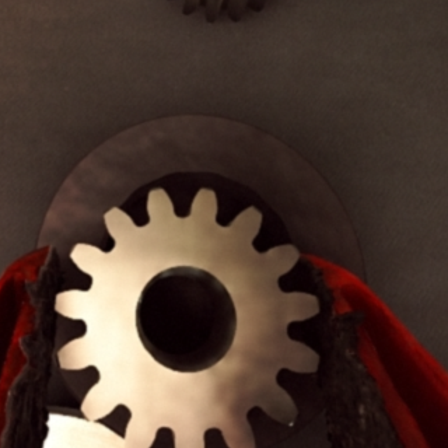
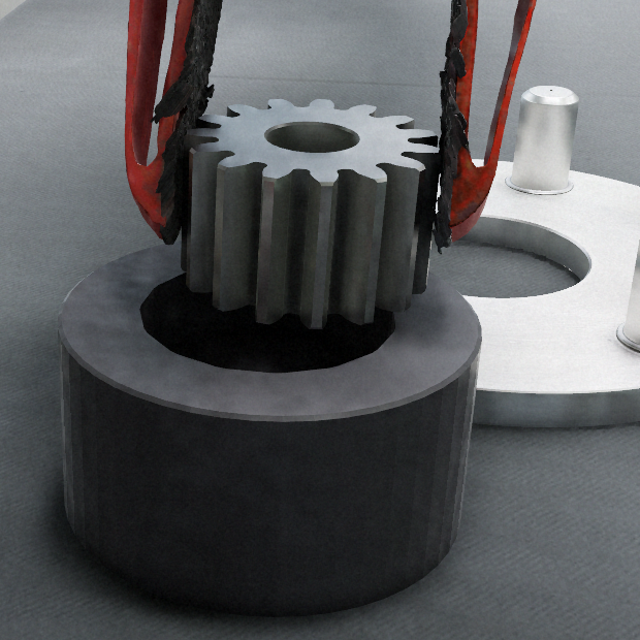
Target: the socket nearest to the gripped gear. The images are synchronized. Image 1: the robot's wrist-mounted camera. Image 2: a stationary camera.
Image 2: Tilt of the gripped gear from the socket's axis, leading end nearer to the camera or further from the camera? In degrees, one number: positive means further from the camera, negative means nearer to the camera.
1
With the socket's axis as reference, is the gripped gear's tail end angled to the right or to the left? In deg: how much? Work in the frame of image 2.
Right, 1 degree
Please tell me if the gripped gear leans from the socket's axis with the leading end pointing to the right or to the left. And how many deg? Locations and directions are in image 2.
Left, 1 degree
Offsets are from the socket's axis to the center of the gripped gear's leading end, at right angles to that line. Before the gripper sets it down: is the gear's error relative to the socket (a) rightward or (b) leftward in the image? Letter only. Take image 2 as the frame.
a
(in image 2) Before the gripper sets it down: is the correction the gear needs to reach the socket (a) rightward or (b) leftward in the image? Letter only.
b
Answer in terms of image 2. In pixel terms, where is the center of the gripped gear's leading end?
(302,274)
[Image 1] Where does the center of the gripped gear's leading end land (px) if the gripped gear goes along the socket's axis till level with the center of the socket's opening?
(175,313)
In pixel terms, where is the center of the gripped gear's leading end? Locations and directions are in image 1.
(176,314)
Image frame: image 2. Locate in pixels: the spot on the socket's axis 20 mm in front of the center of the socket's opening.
(270,202)
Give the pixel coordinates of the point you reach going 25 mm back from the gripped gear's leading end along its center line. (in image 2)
(311,137)
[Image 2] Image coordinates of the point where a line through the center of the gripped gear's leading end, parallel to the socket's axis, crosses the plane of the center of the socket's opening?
(301,293)
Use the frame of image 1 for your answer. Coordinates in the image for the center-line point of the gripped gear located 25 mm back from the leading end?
(185,317)
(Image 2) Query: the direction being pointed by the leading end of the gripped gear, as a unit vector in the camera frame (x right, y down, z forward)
[0.00, 0.89, 0.46]
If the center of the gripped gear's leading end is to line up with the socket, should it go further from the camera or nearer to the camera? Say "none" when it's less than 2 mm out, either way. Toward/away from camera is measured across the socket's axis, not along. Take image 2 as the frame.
Nearer
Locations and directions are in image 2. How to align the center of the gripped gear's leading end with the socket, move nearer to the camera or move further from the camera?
Nearer
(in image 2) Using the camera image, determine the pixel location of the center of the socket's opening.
(266,312)
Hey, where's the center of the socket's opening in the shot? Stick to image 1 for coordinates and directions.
(197,270)
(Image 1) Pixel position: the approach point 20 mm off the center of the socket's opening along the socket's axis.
(210,265)
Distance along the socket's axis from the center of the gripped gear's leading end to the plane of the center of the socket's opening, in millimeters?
3.7 mm
